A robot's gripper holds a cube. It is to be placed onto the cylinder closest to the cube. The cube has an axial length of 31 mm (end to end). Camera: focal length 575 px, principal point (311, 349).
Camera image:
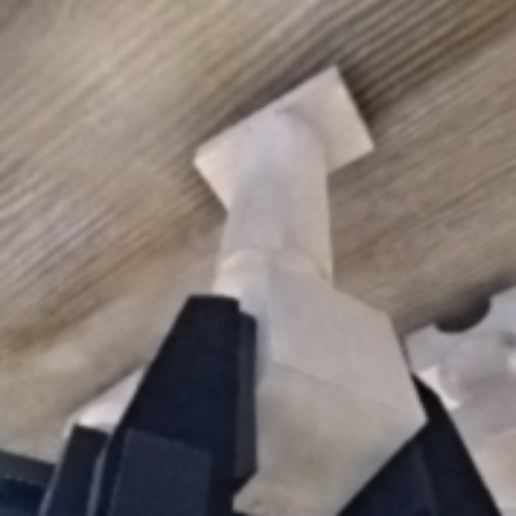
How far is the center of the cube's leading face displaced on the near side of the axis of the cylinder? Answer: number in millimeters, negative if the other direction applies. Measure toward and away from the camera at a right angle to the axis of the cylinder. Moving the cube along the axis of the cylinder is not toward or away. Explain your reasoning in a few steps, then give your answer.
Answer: Leading end at (291, 339), cylinder at (272, 297)
Gap along the axis ≈ 22.9 mm
Pushed straight on, it lands at (293, 279)
Its miss has a component of 19.9 px to the near side
Scale that way ≈ 3.46 px/mm
Offset = 19.9 / 3.46 = 5.8 mm
Answer: +5.8
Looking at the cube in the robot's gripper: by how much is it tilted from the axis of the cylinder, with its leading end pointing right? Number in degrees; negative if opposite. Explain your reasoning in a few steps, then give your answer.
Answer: Leading end at (291, 339)
30 mm back along its center line: (305, 447)
If it were straight, that would be at (288, 451)
The difference has a component of 17.0 px right
At about 5.97 px/mm, that's 17.0 / 5.97 = 2.8 mm
Its back end leans asin(2.8 / 30) = 5° that way, so its leading end points left
Answer: -5
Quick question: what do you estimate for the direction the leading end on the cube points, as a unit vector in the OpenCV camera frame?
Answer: [-0.11, -0.62, 0.78]
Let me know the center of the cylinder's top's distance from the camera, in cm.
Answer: 14.1 cm
